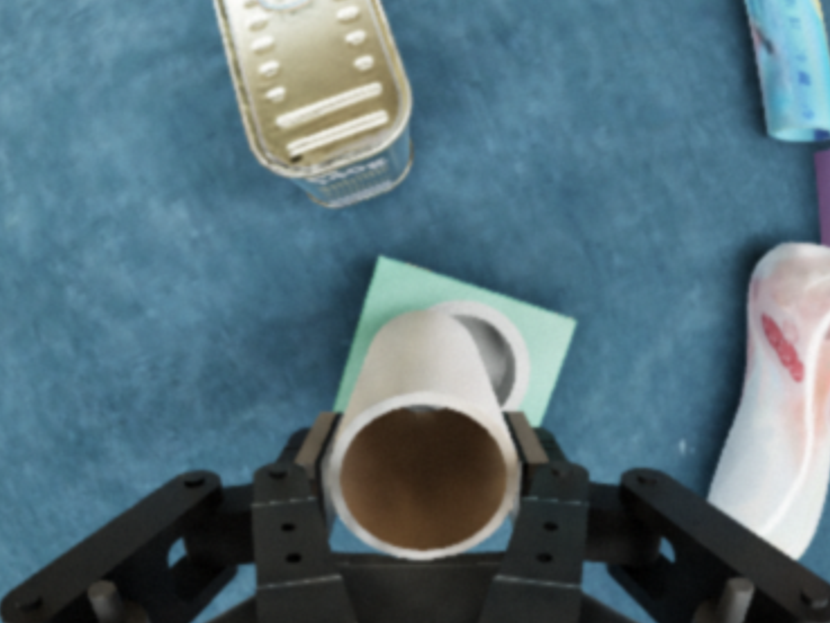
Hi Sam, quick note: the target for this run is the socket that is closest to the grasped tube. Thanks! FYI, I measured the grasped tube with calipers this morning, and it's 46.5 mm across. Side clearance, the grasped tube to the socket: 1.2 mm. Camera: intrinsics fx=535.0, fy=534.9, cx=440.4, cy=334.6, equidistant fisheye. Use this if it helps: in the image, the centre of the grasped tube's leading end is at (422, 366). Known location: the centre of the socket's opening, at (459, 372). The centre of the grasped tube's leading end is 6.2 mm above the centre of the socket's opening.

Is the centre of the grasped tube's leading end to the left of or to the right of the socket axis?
left
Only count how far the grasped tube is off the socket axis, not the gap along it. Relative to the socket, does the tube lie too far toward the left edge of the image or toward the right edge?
It lies too far toward the left edge.
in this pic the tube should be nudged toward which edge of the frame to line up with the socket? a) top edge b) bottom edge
b
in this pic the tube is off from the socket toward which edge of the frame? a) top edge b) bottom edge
a
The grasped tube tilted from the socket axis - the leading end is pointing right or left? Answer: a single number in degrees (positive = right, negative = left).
1.4
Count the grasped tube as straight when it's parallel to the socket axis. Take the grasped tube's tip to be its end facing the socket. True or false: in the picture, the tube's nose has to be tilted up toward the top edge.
False
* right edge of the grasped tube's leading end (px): (480, 366)
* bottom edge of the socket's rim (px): (459, 428)
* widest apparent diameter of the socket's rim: 115 px
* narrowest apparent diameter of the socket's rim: 111 px
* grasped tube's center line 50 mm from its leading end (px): (423, 411)
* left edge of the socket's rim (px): (401, 373)
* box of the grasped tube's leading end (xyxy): [366, 310, 479, 419]
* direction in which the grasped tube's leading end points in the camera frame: [-0.03, -0.23, 0.97]
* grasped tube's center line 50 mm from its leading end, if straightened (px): (426, 398)
